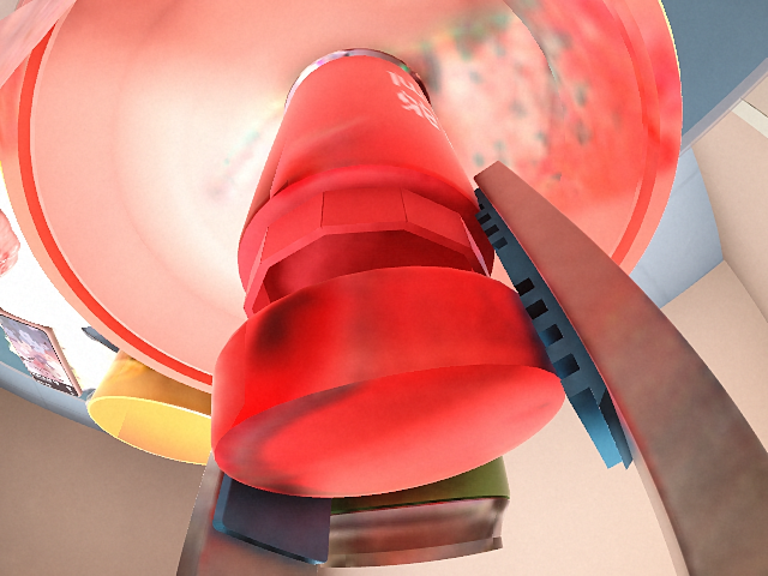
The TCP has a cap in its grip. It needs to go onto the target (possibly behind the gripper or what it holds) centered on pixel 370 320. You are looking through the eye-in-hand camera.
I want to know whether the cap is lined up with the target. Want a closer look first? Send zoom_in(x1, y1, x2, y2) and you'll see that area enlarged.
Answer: zoom_in(120, 40, 580, 500)
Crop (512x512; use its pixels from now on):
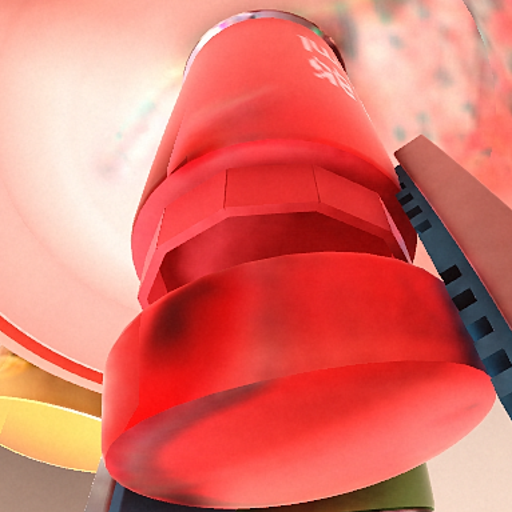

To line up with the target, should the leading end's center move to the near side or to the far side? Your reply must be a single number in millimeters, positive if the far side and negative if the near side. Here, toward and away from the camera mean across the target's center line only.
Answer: 0.2

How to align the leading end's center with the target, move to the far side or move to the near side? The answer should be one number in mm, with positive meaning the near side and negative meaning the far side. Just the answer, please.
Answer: -0.2

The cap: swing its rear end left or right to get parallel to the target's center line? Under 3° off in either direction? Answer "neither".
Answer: left

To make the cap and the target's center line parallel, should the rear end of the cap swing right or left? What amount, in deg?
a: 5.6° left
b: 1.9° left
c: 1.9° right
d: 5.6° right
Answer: a
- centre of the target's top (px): (279, 312)
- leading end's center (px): (291, 380)
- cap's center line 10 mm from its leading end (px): (306, 451)
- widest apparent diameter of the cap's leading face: 362 px
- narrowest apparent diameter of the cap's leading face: 189 px
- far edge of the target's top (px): (285, 377)
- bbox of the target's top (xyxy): [139, 201, 413, 377]
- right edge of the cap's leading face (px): (455, 347)
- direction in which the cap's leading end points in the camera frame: [-0.18, -0.72, 0.67]
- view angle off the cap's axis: 62.3°
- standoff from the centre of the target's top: 11.6 mm
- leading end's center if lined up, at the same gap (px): (284, 382)
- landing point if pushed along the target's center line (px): (285, 310)
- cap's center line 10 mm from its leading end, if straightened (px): (297, 452)
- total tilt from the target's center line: 5.7°
